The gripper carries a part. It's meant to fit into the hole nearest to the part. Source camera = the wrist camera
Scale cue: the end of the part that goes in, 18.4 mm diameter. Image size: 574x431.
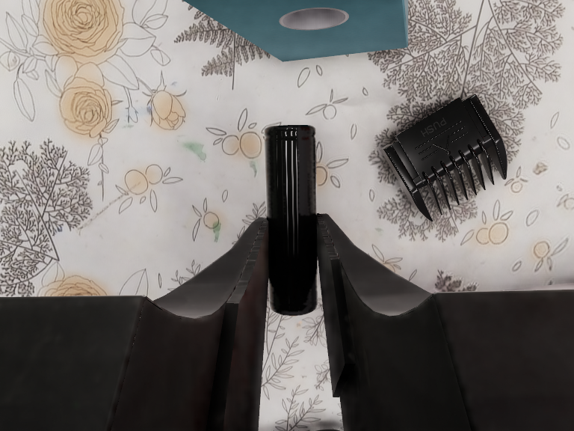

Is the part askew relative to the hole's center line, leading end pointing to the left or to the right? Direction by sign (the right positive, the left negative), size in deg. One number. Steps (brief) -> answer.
Leading end at (289, 126)
50 mm back along its center line: (292, 264)
If it were straight, that would be at (295, 264)
The difference has a component of 2.8 px to the left
At about 2.69 px/mm, that's 2.8 / 2.69 = 1.0 mm
Its tail end leans asin(1.0 / 50) = 1° that way, so its leading end points to the right
Answer: 1

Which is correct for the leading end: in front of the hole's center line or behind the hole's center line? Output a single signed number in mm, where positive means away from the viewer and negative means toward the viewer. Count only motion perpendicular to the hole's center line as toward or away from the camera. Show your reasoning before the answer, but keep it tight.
Leading end at (289, 126), hole at (313, 19)
Gap along the axis ≈ 33.4 mm
Pushed straight in, it lands at (285, 25)
Its miss has a component of 3.8 px away from the viewer
Scale that way ≈ 0.93 px/mm
Offset = 3.8 / 0.93 = 4.1 mm
Answer: 4.1
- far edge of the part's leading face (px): (290, 127)
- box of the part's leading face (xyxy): [263, 124, 315, 127]
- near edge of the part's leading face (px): (288, 124)
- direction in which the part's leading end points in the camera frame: [-0.02, -0.99, -0.16]
